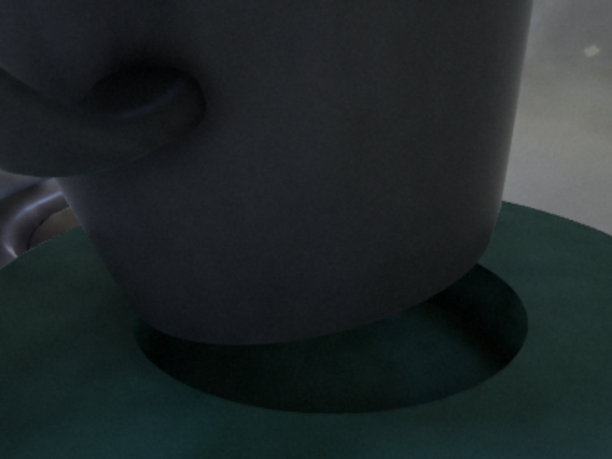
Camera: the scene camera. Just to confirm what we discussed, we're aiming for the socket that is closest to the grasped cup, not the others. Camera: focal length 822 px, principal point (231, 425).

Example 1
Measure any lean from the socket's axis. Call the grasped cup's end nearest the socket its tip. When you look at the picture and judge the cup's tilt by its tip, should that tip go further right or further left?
The tip should go further left.
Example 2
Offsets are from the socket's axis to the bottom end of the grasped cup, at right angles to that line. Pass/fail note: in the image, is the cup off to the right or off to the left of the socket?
Off to the left
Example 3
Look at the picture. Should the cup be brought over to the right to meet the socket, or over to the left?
right
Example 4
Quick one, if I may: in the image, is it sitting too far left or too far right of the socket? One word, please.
left
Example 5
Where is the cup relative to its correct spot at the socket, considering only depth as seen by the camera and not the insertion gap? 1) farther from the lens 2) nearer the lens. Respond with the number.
1
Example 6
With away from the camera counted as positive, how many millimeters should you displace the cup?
-1.9 mm
